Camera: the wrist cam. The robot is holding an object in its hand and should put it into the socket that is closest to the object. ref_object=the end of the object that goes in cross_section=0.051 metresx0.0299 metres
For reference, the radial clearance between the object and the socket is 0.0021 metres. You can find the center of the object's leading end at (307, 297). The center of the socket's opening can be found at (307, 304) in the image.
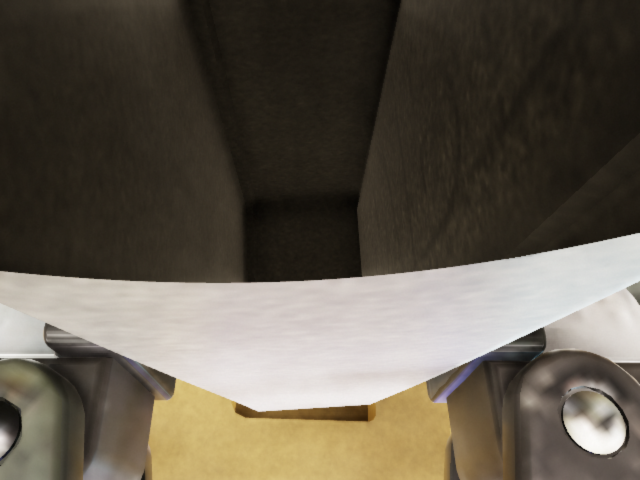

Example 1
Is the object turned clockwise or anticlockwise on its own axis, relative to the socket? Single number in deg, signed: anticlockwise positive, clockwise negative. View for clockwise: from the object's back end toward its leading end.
5
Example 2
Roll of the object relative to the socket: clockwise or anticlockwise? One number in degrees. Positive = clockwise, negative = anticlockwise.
-5
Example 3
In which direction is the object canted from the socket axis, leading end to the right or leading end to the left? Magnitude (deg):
Right, 2 degrees
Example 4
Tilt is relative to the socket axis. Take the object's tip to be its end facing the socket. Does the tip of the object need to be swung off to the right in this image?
No.
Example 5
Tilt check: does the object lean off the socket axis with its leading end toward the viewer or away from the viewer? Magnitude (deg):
Away, 9 degrees
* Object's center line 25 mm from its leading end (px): (305, 265)
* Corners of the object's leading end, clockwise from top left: (246, 208), (358, 202), (377, 400), (248, 408)
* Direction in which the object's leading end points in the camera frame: [-0.01, 0.36, 0.93]
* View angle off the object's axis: 14 degrees
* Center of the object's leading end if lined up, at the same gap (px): (308, 296)
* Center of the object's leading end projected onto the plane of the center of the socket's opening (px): (306, 306)
